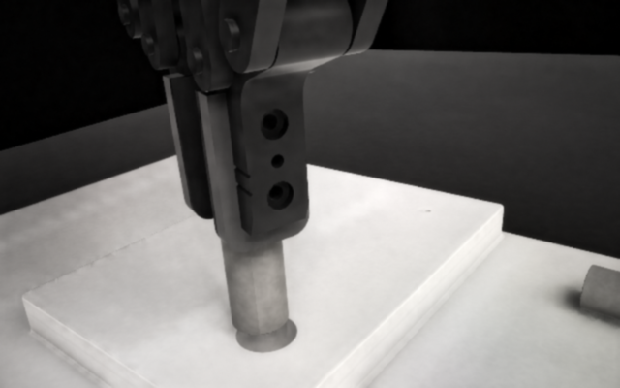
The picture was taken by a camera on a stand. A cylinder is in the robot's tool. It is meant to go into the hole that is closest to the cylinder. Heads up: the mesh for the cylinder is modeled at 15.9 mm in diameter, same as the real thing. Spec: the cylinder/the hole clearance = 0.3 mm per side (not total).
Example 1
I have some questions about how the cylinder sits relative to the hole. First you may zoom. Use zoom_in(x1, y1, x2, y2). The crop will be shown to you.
zoom_in(170, 208, 350, 388)
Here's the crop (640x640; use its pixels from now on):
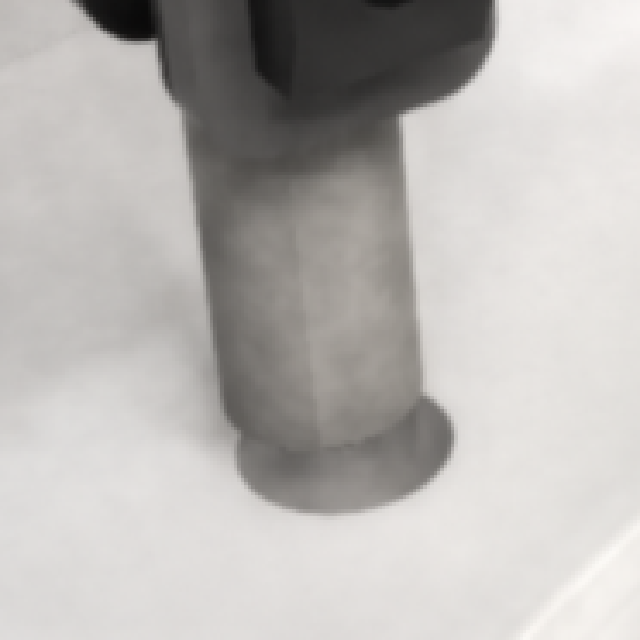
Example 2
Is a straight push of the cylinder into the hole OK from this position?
No. Move the cylinder 1.3 mm to the right and 3.6 mm toward the viewer. Then guide it straight in.
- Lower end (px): (323, 391)
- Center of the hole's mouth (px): (344, 442)
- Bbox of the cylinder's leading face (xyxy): [222, 333, 423, 456]
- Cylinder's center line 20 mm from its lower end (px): (298, 171)
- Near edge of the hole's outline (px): (352, 511)
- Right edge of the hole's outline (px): (452, 428)
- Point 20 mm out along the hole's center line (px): (322, 218)
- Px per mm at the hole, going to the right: 12.9
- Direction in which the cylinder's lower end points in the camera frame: [0.06, 0.92, 0.39]
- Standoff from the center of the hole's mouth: 2.4 mm
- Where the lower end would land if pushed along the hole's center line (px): (326, 417)
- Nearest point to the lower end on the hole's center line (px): (342, 416)
